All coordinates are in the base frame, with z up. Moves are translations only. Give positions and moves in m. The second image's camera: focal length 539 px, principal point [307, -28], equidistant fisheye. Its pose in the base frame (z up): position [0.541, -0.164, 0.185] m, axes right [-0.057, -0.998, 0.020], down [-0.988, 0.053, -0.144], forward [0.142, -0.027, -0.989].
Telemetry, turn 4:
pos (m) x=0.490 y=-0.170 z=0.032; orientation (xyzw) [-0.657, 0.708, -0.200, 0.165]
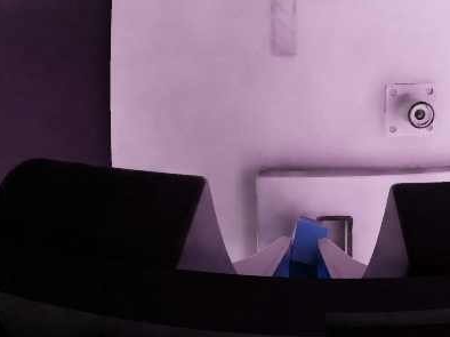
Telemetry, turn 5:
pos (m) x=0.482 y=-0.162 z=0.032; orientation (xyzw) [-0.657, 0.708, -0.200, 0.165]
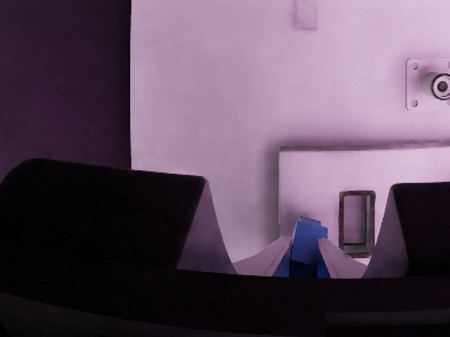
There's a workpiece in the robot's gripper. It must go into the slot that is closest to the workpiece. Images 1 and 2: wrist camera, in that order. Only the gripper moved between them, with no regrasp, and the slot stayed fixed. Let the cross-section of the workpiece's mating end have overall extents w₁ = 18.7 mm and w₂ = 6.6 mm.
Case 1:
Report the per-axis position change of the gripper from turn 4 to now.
x=-0.008 y=0.008 z=0.000

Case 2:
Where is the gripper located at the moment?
x=0.482 y=-0.162 z=0.032

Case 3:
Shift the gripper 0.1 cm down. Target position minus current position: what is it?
x=0.000 y=0.000 z=-0.001
